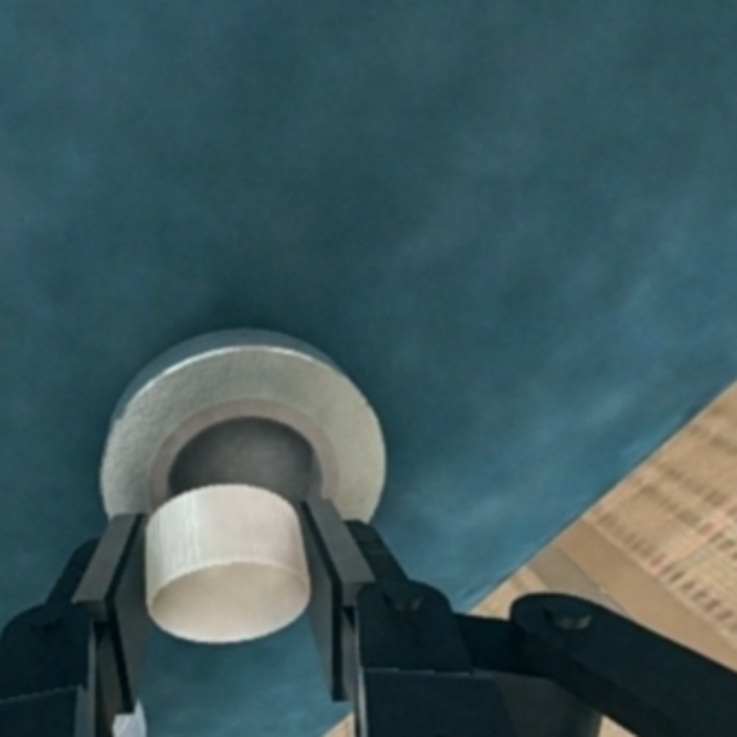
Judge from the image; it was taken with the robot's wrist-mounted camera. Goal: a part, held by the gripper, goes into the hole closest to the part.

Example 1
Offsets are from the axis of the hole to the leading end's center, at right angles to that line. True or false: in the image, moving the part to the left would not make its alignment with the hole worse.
False
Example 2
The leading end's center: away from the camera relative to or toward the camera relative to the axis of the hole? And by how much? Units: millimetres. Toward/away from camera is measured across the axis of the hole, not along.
Away, 1.6 mm
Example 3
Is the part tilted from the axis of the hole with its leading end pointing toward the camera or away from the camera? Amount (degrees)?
Toward, 18°
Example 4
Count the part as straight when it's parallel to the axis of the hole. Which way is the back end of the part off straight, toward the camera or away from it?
Away from the camera, by 18°.
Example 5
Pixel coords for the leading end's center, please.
(221, 534)
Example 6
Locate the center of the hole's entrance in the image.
(244, 489)
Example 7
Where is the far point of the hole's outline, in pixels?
(255, 550)
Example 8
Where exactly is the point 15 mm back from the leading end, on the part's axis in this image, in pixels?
(229, 596)
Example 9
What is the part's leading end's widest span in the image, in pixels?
154 px
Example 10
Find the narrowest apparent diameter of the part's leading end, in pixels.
91 px
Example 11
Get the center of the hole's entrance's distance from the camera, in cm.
12.8 cm
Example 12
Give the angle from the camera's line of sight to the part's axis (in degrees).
54°
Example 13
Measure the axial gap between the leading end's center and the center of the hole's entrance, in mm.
13.7 mm
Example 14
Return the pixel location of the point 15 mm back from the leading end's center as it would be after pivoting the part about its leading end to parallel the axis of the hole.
(228, 580)
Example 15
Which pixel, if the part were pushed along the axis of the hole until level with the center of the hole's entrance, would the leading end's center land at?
(216, 500)
